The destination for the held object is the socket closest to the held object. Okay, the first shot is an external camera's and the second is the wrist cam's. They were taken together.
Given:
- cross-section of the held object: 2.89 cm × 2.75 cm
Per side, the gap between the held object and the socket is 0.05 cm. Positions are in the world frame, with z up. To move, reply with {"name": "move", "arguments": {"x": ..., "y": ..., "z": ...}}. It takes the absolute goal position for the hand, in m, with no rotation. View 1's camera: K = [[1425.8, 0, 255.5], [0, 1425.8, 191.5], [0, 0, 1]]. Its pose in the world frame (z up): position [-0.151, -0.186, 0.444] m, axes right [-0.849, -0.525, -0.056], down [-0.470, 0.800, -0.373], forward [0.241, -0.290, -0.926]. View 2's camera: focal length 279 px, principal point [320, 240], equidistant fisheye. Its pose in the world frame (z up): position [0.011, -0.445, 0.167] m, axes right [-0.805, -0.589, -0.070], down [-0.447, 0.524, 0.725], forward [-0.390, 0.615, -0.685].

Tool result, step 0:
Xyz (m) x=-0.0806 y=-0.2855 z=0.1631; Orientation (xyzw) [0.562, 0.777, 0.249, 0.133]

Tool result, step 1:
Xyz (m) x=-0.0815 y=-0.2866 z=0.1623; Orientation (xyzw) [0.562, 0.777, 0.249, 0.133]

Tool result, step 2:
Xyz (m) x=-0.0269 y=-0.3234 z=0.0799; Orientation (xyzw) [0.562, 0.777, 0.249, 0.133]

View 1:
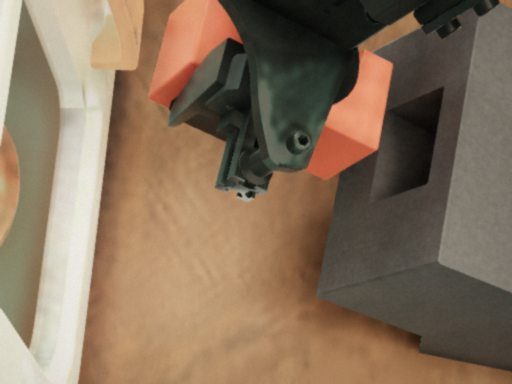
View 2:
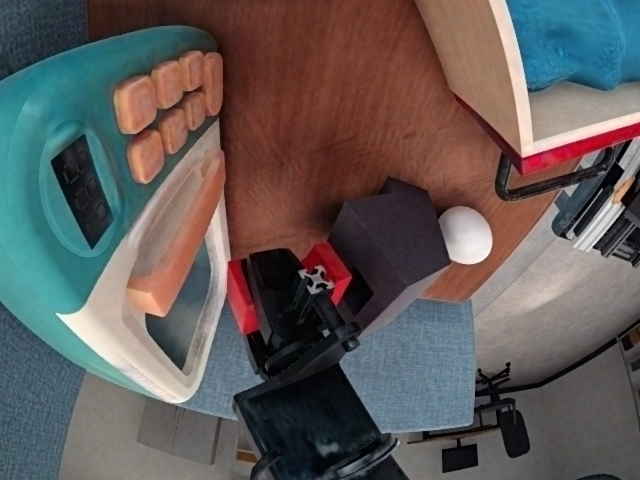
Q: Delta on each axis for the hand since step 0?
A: x=0.0537 y=-0.0379 z=-0.0832
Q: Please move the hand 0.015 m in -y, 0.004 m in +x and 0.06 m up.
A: {"name": "move", "arguments": {"x": -0.0229, "y": -0.3384, "z": 0.1399}}
